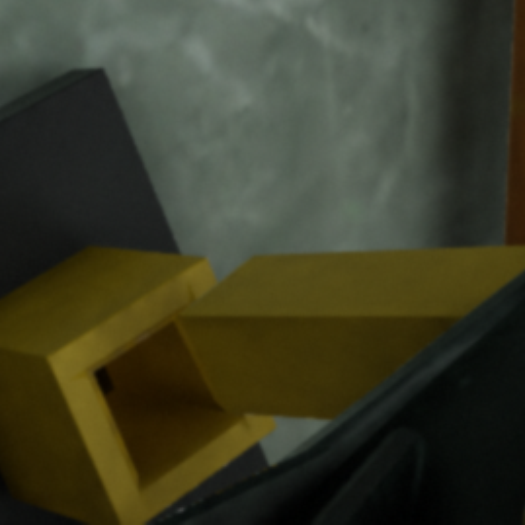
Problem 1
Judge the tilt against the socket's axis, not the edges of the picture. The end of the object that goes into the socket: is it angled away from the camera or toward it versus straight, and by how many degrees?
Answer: Toward the camera, 3°

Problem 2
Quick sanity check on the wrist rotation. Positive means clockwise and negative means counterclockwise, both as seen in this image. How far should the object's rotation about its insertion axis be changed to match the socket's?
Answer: 4°

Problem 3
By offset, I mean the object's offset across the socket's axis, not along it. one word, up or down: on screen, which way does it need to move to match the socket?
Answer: down

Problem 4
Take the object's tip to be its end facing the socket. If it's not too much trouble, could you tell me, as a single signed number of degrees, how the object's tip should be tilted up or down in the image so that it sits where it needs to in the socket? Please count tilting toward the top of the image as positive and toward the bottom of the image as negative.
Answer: +5°

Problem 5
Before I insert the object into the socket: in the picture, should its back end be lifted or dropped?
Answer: Dropped
